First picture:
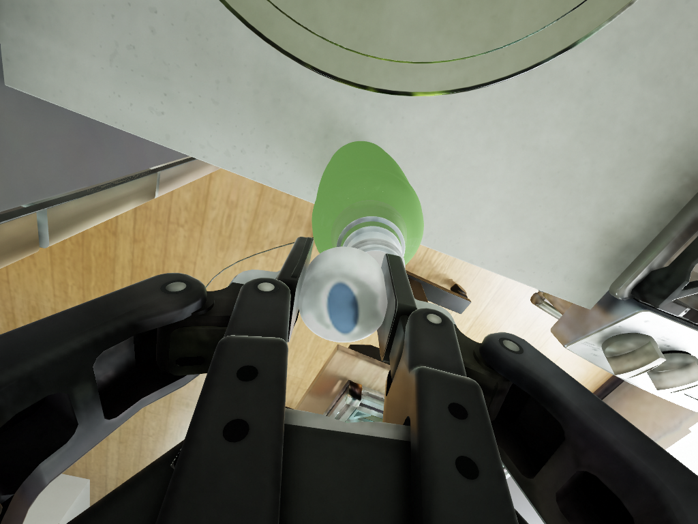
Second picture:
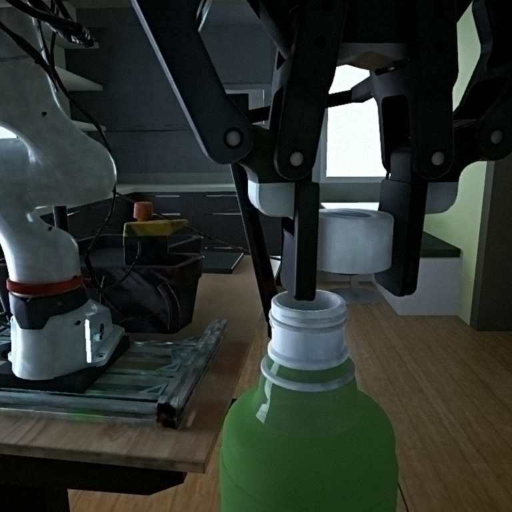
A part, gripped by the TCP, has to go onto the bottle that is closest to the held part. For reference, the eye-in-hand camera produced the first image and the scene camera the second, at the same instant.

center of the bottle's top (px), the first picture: (374, 274)
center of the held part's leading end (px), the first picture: (344, 282)
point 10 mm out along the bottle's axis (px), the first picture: (375, 287)
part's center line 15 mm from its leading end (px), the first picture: (343, 305)
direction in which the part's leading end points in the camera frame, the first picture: [0.02, -0.44, 0.90]
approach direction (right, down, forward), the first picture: [0.01, -0.46, 0.89]
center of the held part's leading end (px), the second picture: (345, 262)
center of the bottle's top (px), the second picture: (308, 299)
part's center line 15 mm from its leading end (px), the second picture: (347, 219)
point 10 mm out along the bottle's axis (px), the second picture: (308, 271)
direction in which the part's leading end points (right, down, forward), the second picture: [0.00, 0.97, 0.23]
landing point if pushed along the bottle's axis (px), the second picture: (344, 298)
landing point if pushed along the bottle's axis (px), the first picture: (345, 266)

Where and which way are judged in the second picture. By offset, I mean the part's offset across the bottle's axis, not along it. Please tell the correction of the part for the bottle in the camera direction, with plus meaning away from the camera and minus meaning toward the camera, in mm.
-2.6 mm

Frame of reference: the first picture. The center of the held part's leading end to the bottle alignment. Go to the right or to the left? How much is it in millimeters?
right, 12.0 mm

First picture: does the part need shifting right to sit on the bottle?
yes
